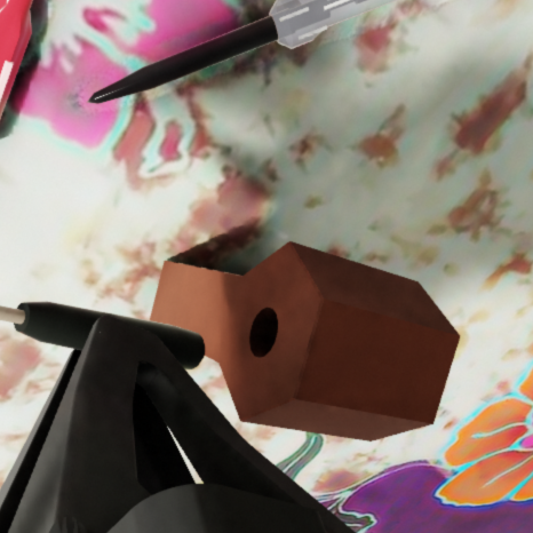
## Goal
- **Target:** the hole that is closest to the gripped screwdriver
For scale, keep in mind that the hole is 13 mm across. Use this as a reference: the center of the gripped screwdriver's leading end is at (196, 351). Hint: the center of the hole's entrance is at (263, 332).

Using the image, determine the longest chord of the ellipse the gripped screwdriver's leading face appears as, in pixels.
35 px
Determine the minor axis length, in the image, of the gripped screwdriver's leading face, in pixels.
24 px
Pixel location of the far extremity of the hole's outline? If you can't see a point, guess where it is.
(250, 330)
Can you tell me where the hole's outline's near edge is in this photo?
(277, 334)
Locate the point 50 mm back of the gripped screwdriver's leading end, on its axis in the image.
(16, 316)
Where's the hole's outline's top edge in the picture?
(268, 307)
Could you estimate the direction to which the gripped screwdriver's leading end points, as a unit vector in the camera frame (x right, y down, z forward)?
[0.68, 0.13, 0.72]
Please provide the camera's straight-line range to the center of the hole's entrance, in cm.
17.1 cm
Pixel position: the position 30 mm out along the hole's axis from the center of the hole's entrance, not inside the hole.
(156, 307)
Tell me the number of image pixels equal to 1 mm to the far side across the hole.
2.0
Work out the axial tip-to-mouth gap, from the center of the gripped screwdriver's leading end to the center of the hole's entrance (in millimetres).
15.3 mm
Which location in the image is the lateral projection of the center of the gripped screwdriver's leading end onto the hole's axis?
(211, 320)
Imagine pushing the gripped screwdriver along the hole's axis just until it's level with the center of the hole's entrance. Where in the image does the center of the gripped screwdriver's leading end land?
(248, 362)
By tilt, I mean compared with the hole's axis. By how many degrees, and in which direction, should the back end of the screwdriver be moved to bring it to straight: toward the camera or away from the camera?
18°, away from the camera
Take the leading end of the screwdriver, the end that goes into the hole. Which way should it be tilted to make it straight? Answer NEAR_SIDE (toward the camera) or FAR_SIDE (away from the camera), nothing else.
NEAR_SIDE
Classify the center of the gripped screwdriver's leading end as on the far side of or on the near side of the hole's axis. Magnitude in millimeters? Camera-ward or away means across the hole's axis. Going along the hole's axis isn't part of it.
Far side, 4.1 mm
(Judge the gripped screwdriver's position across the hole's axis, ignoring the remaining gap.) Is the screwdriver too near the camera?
No
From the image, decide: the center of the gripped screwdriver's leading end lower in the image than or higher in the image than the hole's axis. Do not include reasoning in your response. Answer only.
Lower
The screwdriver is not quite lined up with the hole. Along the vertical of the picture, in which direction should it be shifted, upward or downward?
Upward
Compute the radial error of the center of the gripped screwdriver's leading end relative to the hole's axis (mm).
9.3 mm
